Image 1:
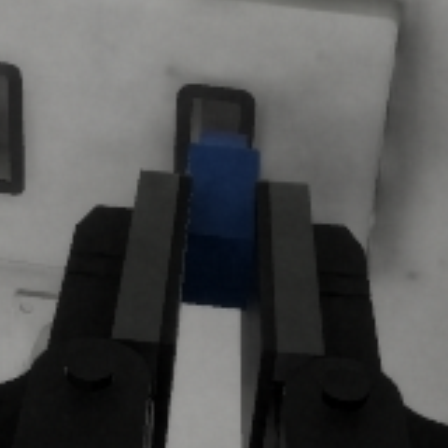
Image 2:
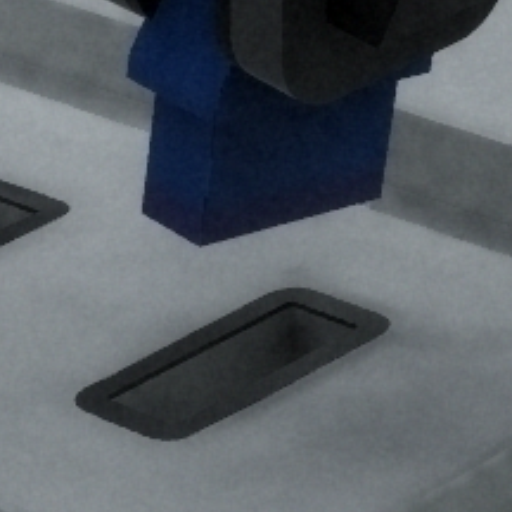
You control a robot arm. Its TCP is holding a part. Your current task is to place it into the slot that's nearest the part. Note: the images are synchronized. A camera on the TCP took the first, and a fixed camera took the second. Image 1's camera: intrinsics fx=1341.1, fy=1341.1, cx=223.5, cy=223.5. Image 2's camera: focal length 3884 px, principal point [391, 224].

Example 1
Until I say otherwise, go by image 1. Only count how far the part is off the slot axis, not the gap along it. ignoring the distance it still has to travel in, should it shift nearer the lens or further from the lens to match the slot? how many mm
further from the lens, 2.4 mm
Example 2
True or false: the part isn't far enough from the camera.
True
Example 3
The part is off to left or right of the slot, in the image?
Right
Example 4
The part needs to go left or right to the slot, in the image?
Left
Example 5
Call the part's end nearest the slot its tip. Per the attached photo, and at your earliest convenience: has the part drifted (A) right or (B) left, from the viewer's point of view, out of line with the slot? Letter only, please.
A
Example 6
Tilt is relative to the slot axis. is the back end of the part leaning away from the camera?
no
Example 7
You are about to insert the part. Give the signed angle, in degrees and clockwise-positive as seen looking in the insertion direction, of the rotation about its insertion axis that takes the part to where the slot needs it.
-1.6°
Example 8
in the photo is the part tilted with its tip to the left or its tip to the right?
left
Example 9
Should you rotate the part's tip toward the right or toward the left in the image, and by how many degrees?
Toward the right, 5.9°
